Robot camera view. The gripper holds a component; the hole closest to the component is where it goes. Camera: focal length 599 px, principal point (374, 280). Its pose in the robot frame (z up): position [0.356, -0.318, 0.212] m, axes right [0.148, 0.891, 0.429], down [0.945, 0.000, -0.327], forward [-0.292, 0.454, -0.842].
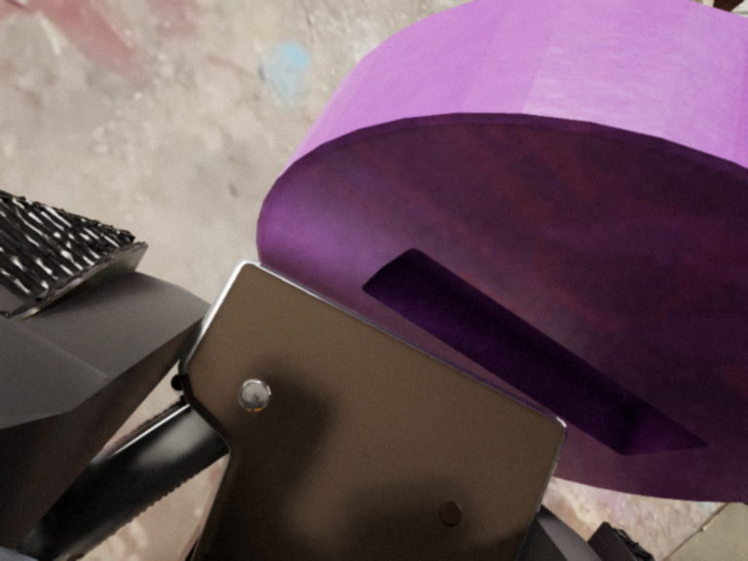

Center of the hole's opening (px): (531, 365)
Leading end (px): (400, 342)
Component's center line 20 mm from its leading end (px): (365, 425)
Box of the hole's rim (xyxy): [357, 244, 712, 456]
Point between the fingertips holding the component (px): (358, 383)
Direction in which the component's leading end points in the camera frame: [0.40, -0.85, 0.35]
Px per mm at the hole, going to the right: 4.6
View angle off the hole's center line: 62 deg
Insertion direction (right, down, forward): [0.38, -0.78, 0.50]
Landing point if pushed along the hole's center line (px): (413, 313)
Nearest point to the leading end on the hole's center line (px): (522, 396)
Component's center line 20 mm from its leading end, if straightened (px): (366, 422)
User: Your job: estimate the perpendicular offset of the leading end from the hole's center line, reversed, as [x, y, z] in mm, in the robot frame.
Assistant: [15.7, 22.9, 9.2]
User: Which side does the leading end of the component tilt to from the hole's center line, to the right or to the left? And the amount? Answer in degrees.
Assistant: 1 deg right
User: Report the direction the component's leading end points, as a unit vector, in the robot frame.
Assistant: [-0.85, 0.51, 0.15]
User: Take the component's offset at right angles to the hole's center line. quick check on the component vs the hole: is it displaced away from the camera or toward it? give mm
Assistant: toward the camera, 4 mm
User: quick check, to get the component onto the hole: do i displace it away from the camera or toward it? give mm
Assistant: away from the camera, 4 mm
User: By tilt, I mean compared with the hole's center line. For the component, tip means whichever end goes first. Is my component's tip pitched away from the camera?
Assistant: No.
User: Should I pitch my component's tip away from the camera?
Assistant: Yes.
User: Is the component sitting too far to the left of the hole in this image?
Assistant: Yes
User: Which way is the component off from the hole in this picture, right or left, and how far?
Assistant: Left, 29 mm
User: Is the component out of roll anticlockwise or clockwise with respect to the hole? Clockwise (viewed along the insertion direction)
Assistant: Anticlockwise
